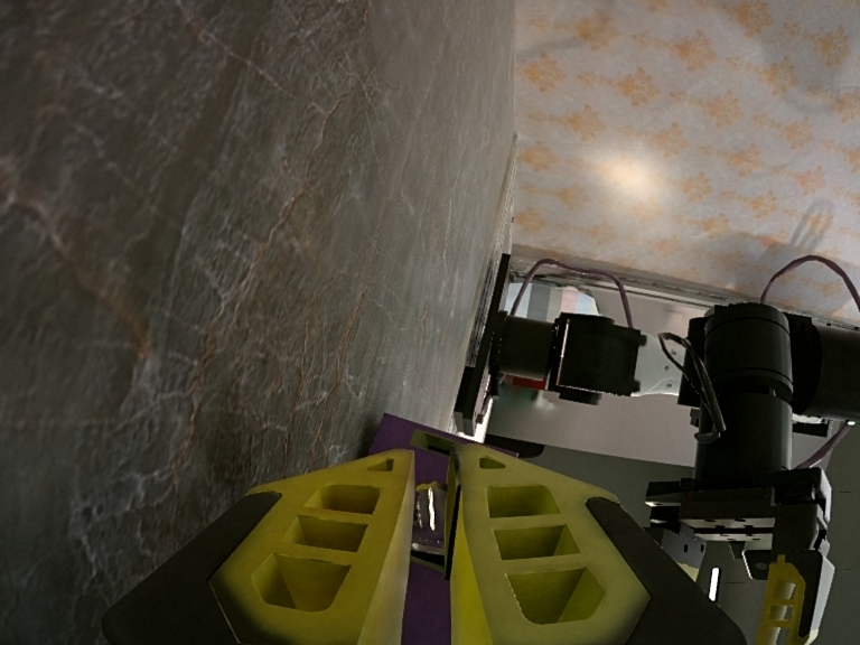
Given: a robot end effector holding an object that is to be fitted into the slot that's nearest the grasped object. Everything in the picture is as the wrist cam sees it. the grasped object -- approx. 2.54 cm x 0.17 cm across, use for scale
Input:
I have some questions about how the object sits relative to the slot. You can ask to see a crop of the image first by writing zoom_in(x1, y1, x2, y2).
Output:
zoom_in(290, 405, 530, 645)
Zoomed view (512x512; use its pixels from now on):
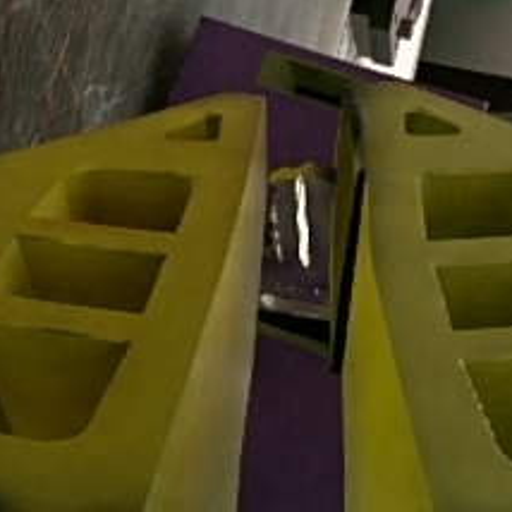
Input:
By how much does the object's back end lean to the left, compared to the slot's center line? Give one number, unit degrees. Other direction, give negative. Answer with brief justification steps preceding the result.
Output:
Leading end at (311, 312)
50 mm back along its center line: (307, 173)
If it were straight, that would be at (258, 311)
The difference has a component of 44.8 px to the right
At about 9.96 px/mm, that's 44.8 / 9.96 = 4.5 mm
Its back end leans asin(4.5 / 50) = 5° that way, so its leading end points to the left
Answer: -5
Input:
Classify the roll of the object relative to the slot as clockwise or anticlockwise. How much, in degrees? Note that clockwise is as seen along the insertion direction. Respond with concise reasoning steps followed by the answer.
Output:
Across its leading end, its midline runs from (245, 301) to (378, 322)
Matched to the slot, that would run from (248, 290) to (375, 333)
So it's rolled about 11° anticlockwise
Answer: 11° anticlockwise
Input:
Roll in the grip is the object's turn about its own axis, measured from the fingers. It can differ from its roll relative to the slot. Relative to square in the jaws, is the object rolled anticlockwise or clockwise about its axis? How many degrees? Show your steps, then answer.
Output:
Across its leading end, its midline runs from (245, 301) to (378, 322)
Square in the fingers, that would run from (243, 310) to (379, 312)
So it's rolled about 9° clockwise
Answer: 9° clockwise
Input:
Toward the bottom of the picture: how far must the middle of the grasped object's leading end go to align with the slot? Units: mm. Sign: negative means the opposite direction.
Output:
1.0
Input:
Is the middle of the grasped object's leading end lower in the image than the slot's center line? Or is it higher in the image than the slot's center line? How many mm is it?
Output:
1.0 mm higher
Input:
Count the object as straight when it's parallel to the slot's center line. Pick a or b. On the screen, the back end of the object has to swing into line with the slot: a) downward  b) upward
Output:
a
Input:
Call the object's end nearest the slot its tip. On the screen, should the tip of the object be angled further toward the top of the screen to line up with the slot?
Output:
Yes
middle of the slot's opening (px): (278, 318)
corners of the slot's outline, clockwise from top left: (201, 273), (369, 332), (358, 362), (189, 302)
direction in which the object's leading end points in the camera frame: [0.02, 0.72, 0.69]
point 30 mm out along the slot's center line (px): (247, 319)
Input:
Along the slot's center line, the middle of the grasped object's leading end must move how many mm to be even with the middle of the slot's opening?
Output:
Can't tell exactly from nearly end-on: probably 3 to 20 mm. A look from the side would settle it.
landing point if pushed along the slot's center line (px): (319, 312)
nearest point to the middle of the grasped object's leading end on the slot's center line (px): (266, 318)
